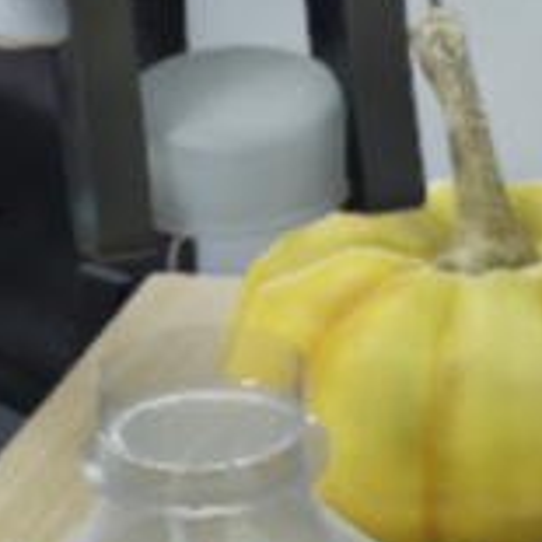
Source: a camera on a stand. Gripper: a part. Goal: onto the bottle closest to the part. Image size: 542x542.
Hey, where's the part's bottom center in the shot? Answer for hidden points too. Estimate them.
[234, 181]

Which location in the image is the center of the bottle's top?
[201, 421]

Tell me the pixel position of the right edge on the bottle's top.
[308, 415]

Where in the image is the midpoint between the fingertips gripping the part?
[245, 230]

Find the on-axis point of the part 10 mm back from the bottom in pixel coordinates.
[232, 108]

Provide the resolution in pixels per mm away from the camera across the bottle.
3.7

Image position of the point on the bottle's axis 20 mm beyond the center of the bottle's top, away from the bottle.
[194, 268]

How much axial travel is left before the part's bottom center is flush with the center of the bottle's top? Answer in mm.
23.2 mm

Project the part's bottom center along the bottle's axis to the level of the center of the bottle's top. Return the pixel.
[240, 351]

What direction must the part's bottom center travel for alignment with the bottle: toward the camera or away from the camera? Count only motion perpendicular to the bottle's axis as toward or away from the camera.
Toward

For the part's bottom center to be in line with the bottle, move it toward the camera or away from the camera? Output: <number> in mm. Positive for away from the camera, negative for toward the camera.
-19.5

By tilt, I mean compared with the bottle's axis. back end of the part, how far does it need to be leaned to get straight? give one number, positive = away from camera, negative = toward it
+9°

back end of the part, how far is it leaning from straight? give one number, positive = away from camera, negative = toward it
-9°

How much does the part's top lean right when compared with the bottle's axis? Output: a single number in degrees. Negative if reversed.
1

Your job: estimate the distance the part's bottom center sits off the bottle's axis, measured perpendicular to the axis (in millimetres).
20.2
